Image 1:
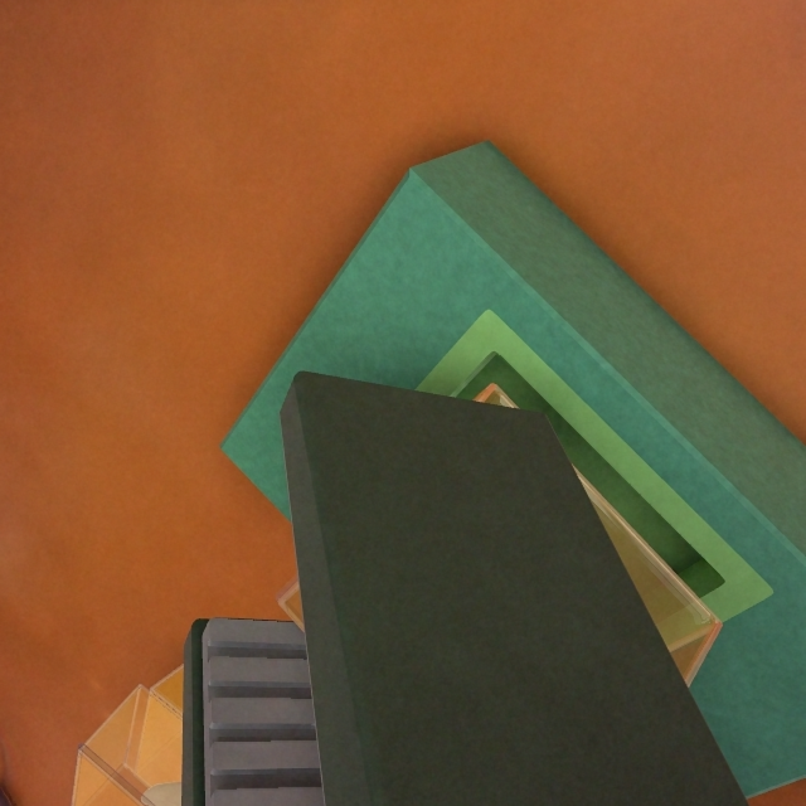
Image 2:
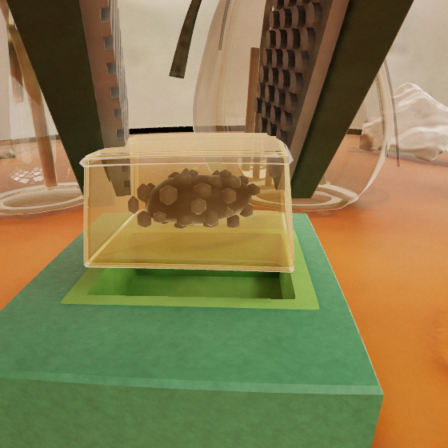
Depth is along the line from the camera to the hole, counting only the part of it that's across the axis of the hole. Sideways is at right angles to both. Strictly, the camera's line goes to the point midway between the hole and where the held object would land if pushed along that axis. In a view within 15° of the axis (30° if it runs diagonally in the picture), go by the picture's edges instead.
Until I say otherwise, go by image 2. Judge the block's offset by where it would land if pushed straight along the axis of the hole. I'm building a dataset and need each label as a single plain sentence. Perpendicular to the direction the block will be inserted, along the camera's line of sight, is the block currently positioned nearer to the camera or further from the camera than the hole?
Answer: It is positioned nearer to the camera.
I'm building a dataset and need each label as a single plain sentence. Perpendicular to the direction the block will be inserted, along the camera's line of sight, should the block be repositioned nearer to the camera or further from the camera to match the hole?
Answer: It should be repositioned further from the camera.
